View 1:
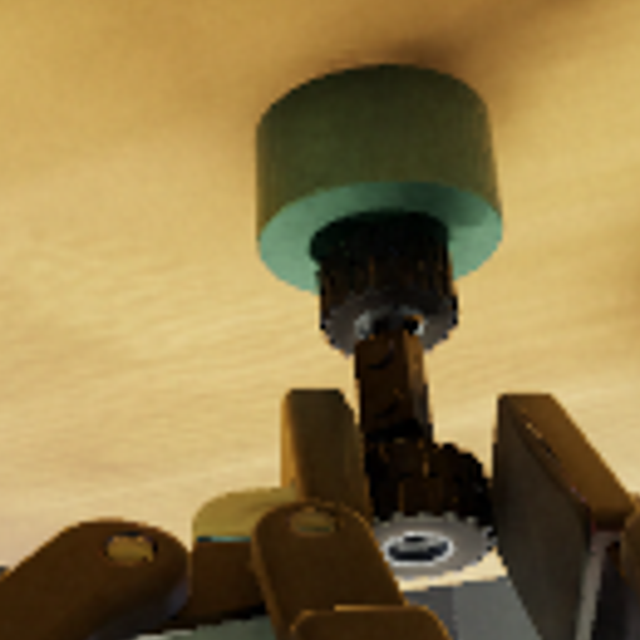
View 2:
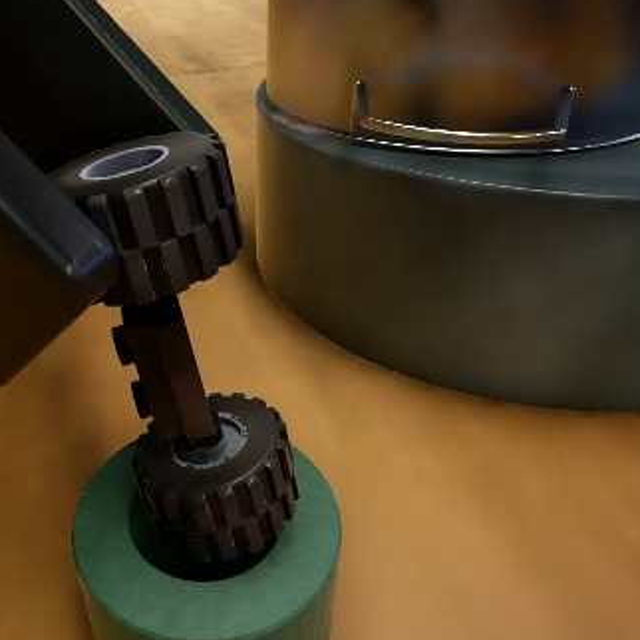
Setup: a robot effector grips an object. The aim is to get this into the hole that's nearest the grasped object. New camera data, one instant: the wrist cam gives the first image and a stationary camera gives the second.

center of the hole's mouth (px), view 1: (378, 245)
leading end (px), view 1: (383, 267)
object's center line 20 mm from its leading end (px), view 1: (395, 372)
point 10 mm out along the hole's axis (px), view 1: (383, 303)
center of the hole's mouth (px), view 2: (204, 512)
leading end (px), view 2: (225, 501)
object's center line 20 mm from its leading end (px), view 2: (190, 386)
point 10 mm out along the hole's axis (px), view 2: (201, 461)
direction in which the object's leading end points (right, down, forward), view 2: [0.24, 0.85, 0.47]
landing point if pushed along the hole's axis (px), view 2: (225, 513)
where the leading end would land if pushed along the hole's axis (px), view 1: (382, 254)

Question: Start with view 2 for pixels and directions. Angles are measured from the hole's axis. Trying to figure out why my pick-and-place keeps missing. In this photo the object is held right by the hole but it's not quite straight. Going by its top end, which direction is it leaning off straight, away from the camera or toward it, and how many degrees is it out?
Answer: Away from the camera, 5°

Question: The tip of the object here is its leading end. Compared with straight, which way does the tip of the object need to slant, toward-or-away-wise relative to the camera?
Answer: Away from the camera

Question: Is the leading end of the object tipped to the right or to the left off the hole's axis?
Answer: right

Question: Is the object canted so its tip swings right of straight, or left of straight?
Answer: Right

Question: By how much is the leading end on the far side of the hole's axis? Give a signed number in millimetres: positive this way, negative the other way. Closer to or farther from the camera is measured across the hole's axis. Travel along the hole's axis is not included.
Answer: 0

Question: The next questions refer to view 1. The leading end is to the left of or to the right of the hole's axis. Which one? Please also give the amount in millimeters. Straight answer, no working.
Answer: 0 mm
